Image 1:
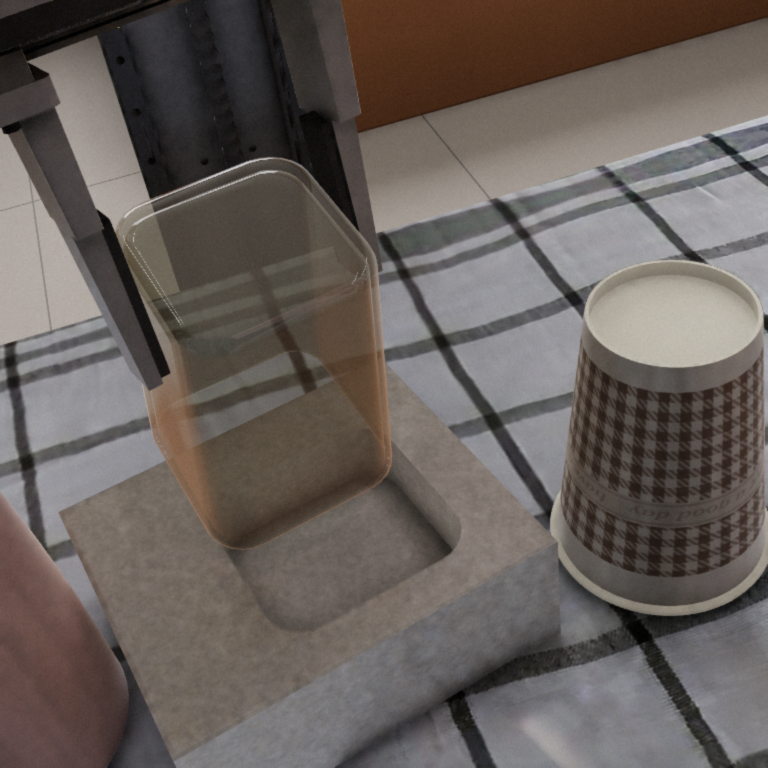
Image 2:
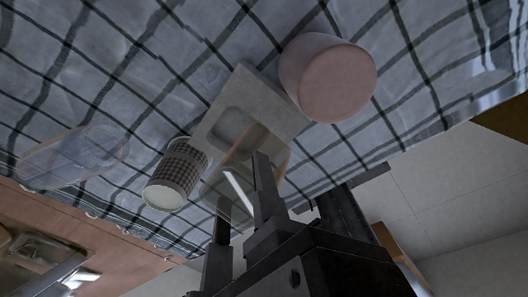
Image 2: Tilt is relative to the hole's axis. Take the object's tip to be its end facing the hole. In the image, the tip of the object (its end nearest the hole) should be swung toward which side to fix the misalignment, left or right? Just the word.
left
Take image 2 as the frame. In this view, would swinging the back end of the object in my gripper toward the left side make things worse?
Yes
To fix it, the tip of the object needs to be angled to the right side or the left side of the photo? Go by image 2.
It needs to be angled to the left side.
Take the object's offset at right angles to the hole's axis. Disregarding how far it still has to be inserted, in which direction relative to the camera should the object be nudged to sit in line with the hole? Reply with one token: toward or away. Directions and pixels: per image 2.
toward
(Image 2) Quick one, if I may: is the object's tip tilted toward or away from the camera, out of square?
Away
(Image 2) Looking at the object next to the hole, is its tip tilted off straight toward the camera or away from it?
Its tip is tilted off away from the camera.
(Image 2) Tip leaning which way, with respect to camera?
Away from the camera.
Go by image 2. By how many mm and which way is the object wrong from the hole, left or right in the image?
31 mm right
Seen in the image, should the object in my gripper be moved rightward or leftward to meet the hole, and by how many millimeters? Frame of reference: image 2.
Leftward, 31 mm
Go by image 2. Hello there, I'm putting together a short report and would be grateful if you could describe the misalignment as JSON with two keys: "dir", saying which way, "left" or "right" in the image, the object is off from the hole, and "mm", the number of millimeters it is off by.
{"dir": "right", "mm": 31}
